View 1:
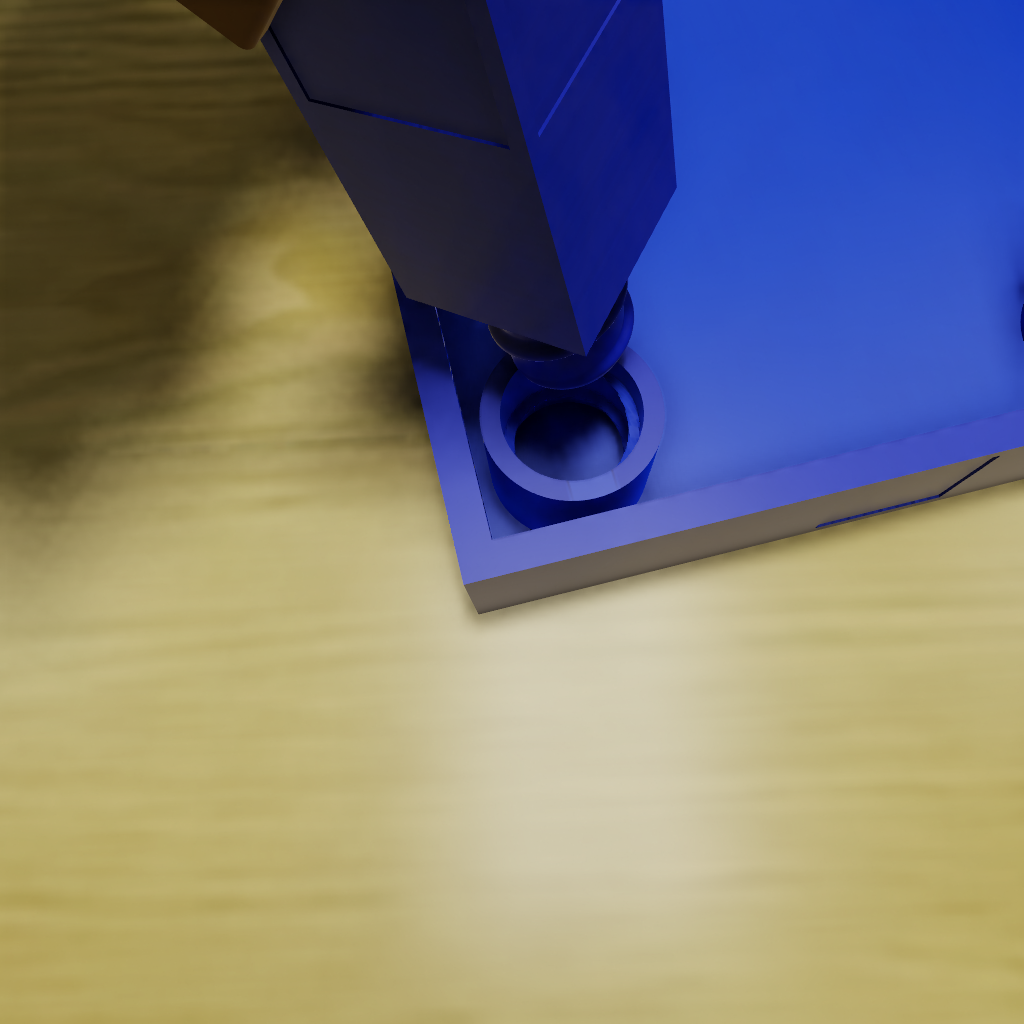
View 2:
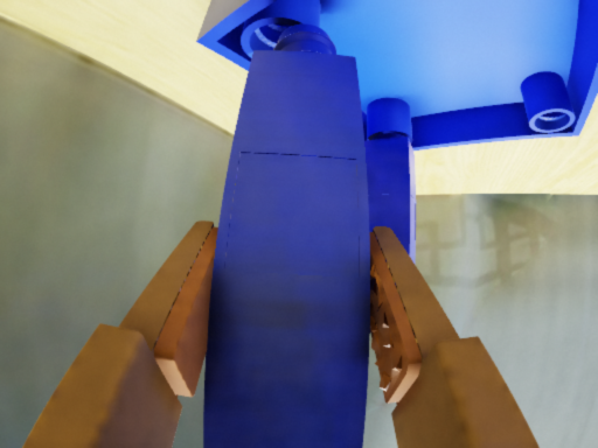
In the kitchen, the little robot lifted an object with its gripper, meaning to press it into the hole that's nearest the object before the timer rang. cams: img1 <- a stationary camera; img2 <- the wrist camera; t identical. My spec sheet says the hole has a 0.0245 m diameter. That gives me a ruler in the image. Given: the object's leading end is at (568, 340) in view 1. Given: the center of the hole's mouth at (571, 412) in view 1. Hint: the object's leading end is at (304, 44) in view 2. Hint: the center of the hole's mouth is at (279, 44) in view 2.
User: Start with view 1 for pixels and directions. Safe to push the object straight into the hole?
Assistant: Not yet. Swing the object's rear end 10.9° right and 5.6° toward the camera, pivoting on its leading end. Move the object 1 mm right and 11 mm toward the camera. Then guide it straight in.
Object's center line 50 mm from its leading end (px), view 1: (497, 106)
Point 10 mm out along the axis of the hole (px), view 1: (573, 388)
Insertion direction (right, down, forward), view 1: [0.04, 0.28, 0.96]
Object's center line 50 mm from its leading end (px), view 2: (297, 149)
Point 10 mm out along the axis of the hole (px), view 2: (276, 62)
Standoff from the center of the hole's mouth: 4 mm
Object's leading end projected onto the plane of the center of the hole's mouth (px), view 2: (305, 36)
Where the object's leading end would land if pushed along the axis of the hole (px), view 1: (568, 351)
